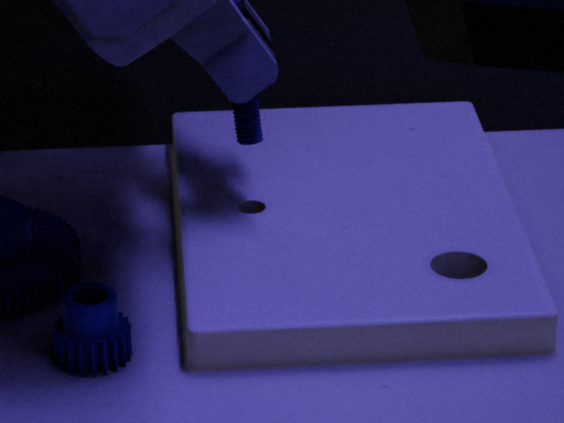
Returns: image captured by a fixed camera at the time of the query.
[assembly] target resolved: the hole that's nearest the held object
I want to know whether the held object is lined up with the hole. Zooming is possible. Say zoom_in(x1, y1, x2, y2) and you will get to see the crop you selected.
zoom_in(150, 60, 310, 220)
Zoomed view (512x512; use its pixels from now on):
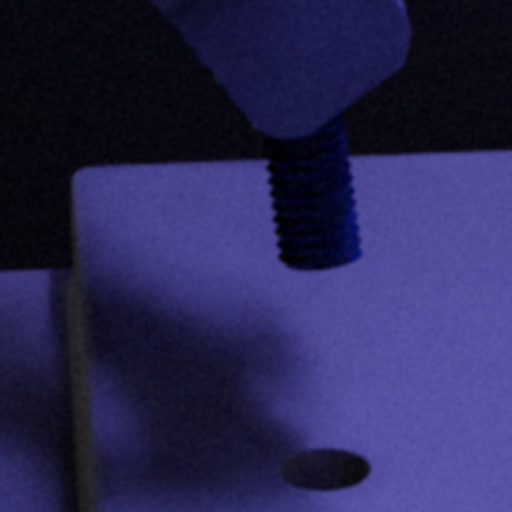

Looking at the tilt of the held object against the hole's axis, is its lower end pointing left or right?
Right

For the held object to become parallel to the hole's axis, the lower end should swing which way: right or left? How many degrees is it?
Left, 6 degrees

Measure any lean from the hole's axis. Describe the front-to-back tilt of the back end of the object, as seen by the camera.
Leaning away from the camera

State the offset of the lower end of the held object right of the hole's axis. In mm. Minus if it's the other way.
0.0
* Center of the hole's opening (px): (323, 468)
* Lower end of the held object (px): (320, 258)
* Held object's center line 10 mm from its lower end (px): (308, 160)
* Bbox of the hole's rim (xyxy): [278, 448, 369, 489]
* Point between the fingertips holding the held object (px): (347, 51)
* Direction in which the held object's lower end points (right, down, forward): [0.11, 0.93, 0.34]
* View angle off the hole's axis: 63 degrees
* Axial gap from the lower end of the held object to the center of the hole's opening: 22.6 mm
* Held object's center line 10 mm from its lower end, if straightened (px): (319, 164)
